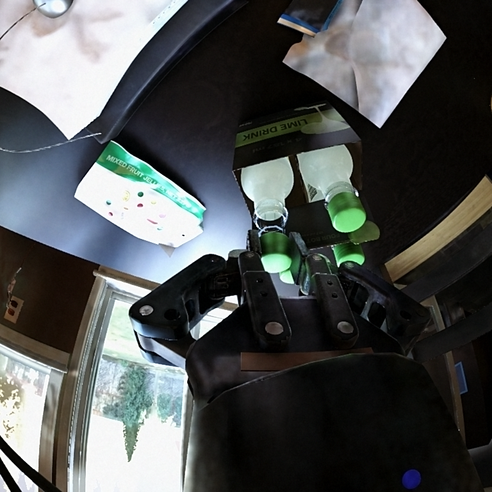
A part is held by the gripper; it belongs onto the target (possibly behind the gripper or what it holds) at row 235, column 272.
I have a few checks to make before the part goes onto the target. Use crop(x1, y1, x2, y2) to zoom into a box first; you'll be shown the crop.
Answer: crop(220, 190, 320, 290)
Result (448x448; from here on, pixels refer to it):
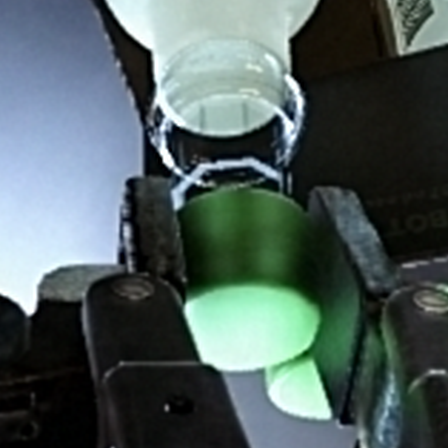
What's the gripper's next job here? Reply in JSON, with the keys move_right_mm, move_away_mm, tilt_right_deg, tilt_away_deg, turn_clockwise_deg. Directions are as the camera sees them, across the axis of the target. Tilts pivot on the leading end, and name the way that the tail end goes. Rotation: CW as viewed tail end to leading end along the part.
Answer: {"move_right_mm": -0.1, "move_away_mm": -2.5, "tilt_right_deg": 0, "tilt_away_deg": -1, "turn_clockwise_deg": 0}
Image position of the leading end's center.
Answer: (236, 237)
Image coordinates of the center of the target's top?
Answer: (233, 201)
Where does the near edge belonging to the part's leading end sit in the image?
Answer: (232, 184)
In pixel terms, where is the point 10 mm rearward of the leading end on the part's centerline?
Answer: (240, 288)
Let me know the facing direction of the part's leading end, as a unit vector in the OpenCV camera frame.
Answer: [0.01, -0.79, 0.62]
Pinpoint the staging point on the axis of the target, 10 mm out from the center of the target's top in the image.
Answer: (237, 249)
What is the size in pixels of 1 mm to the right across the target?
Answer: 6.2
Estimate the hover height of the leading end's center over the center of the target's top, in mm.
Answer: 5.4 mm
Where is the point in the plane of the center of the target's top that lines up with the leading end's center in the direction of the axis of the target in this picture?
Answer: (234, 212)
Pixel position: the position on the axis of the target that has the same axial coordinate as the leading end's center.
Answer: (235, 227)
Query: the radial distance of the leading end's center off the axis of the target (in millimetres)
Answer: 2.5 mm
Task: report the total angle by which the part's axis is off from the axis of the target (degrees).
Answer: 2°
